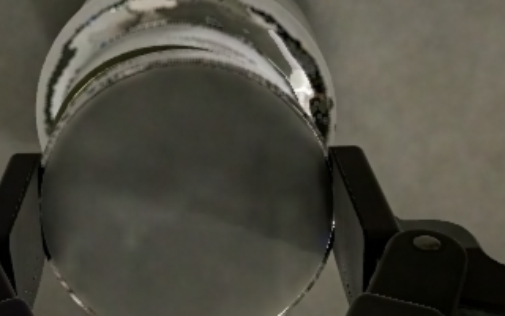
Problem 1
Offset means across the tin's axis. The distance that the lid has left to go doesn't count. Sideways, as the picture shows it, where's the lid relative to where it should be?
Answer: Too far right
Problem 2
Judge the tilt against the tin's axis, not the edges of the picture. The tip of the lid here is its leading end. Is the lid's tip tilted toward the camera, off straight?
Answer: No.
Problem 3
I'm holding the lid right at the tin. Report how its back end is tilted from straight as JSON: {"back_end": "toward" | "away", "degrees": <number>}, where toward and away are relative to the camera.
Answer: {"back_end": "toward", "degrees": 11}
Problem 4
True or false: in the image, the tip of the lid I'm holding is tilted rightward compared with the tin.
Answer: False
